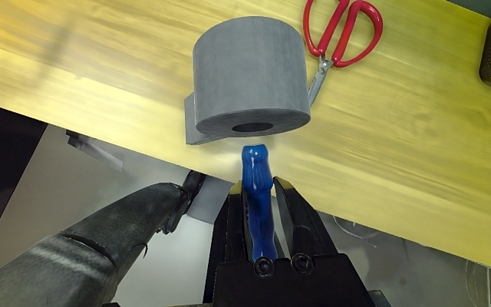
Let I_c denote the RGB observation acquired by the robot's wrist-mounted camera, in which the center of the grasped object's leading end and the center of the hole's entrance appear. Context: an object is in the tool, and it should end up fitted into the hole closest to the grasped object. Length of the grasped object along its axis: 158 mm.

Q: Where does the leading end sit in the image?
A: x=253, y=144
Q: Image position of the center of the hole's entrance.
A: x=252, y=127
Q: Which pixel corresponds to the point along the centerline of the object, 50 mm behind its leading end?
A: x=260, y=213
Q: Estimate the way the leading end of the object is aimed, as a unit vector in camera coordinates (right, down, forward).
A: [-0.10, -0.99, -0.14]
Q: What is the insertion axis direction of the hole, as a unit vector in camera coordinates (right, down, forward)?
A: [-0.07, -0.99, 0.08]
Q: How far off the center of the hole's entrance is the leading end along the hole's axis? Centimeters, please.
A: 1.08 cm
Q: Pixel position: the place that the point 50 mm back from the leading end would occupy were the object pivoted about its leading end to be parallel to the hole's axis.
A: x=259, y=219
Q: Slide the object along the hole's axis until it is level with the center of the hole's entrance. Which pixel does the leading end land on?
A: x=252, y=129
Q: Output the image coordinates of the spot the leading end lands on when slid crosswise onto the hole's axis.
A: x=253, y=143
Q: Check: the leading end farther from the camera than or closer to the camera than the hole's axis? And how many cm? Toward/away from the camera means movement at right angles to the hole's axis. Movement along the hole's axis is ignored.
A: Hard to tell from this view: somewhere between 0.20 cm closer and 1.20 cm farther. A closer look or another angle would help.
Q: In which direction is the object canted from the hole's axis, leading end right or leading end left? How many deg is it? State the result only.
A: left, 1 deg
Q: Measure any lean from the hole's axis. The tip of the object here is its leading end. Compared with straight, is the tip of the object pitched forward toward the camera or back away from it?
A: The tip is pitched forward toward the camera.
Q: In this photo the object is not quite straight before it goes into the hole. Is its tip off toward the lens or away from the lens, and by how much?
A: Toward the lens, 12°
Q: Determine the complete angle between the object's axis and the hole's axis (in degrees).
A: 12 deg
